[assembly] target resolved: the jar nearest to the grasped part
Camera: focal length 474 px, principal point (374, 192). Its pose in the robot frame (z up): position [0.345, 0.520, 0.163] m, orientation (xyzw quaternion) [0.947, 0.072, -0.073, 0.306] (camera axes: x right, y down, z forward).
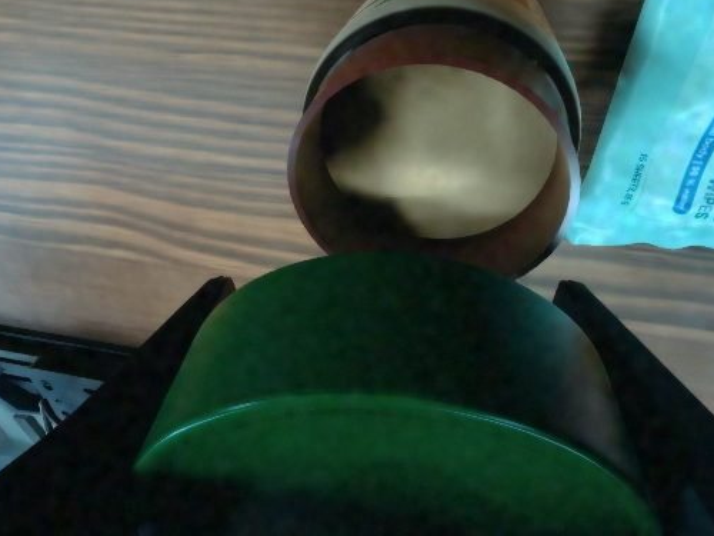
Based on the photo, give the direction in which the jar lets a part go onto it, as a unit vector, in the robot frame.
[0.00, 0.00, -1.00]

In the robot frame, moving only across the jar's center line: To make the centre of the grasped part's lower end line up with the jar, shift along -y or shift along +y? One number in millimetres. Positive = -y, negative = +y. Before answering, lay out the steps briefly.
Move right ≈ -0.3 mm, along [1.00, 0.02, 0.00]
Move to the far side ≈ -17.5 mm, along [0.02, -1.00, 0.00]
y: -0.3 × 0.02 + -17.5 × -1.0 = 17.5 mm
Answer: -17.5

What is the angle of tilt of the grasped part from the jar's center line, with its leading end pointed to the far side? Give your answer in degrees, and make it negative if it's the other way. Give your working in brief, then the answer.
If it were straight, the grasped part would be seen about 60° from end-on
It's seen about 56° from end-on
Its tail end leans 60 - 56 = 4° to the near side, so its leading end points to the far side
Answer: 4

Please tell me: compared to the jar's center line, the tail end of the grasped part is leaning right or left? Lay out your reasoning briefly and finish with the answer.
Leading end at (391, 413)
10 mm back along its center line: (387, 476)
If it were straight, that would be at (380, 477)
The difference has a component of 6.3 px right
At about 6.9 px/mm, that's 6.3 / 6.9 = 0.9 mm
Its tail end leans asin(0.9 / 10) = 5° that way, so its leading end points left
Answer: Right

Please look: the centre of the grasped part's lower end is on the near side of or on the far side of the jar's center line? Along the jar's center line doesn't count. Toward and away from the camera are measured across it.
Far side

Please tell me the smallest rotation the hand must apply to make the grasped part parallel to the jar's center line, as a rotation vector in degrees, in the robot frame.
[4, -5, 0]

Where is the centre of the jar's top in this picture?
(425, 196)

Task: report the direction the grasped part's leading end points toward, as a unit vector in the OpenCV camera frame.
[0.09, -0.52, 0.85]

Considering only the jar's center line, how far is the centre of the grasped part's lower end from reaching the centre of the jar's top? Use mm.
37.1 mm

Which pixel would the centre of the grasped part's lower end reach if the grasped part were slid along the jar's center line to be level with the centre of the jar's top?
(416, 259)
